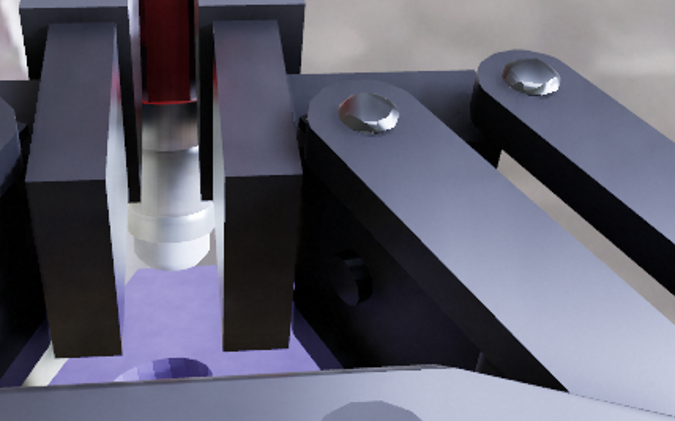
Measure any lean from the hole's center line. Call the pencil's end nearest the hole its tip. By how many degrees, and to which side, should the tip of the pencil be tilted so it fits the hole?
8.9° to the right
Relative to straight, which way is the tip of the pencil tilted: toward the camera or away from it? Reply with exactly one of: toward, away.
away
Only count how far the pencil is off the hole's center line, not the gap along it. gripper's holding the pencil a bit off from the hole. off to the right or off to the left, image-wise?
to the right
